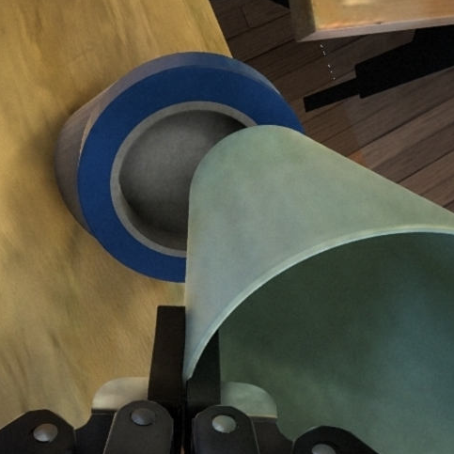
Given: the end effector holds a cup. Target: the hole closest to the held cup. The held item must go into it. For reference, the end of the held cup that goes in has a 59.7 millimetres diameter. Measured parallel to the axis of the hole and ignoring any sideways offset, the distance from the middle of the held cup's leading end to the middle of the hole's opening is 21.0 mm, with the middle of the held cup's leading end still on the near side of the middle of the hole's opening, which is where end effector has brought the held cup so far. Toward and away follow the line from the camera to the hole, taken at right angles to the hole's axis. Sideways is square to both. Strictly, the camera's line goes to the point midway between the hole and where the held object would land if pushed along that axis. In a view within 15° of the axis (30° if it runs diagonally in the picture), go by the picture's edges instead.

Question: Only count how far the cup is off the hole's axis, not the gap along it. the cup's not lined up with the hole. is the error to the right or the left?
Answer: to the right
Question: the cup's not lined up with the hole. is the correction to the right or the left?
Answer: to the left
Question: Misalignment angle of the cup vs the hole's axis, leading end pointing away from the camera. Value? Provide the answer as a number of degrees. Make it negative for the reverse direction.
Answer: 2
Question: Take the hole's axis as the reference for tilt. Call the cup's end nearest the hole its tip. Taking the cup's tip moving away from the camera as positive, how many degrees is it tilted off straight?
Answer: 2°
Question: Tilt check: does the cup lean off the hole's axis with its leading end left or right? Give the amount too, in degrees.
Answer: 1° left
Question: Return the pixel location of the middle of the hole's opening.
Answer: [193, 184]
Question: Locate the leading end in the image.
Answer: [258, 193]
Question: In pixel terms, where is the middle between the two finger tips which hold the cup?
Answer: [187, 336]
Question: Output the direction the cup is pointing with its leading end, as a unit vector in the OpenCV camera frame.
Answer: [-0.02, -0.49, 0.87]
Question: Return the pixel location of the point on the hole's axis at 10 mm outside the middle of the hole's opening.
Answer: [196, 194]
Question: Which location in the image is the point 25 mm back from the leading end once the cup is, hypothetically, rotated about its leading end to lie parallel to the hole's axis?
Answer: [272, 221]
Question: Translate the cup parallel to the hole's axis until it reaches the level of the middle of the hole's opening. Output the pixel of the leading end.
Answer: [249, 173]
